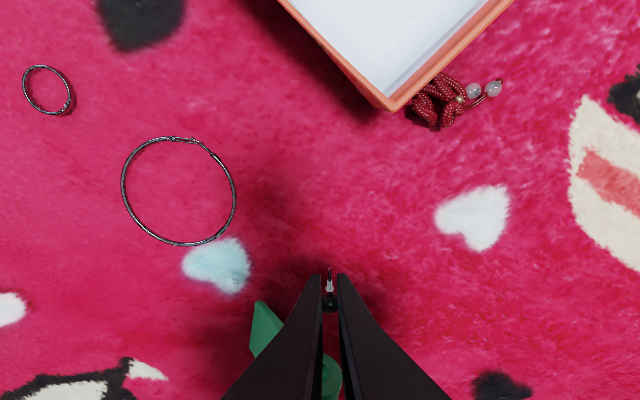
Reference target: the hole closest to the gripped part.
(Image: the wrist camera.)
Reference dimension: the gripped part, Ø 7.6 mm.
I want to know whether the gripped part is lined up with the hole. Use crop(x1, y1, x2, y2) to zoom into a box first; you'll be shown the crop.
crop(240, 230, 410, 400)
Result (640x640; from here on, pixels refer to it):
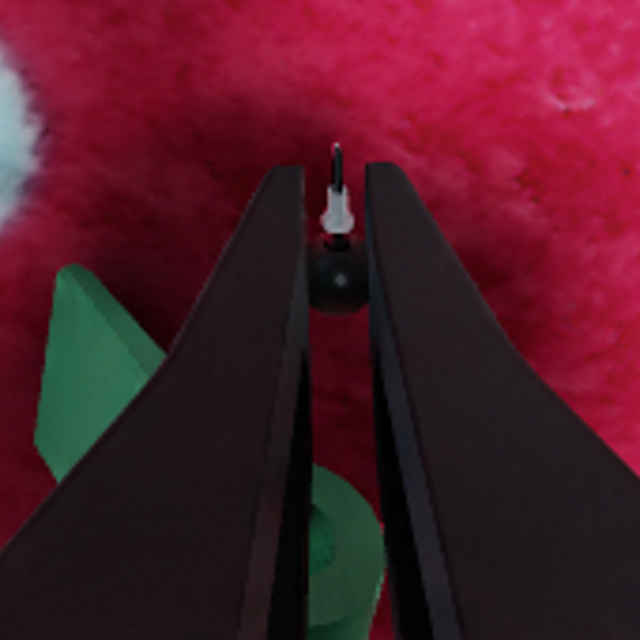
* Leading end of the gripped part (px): x=337, y=305
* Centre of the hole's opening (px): x=290, y=534
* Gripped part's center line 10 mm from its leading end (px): x=337, y=217
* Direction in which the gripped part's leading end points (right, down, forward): [0.01, 0.93, 0.36]
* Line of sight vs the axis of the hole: 43°
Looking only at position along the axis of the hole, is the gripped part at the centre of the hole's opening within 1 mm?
No
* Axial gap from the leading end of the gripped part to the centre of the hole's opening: 2.81 cm
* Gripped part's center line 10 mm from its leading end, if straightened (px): x=358, y=216
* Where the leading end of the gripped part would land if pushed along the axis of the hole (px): x=285, y=532
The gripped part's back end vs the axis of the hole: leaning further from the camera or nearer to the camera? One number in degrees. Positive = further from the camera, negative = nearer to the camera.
-5
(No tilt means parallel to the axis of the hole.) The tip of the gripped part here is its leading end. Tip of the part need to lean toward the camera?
Yes
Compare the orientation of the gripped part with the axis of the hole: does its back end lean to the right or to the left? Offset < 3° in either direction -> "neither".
Left
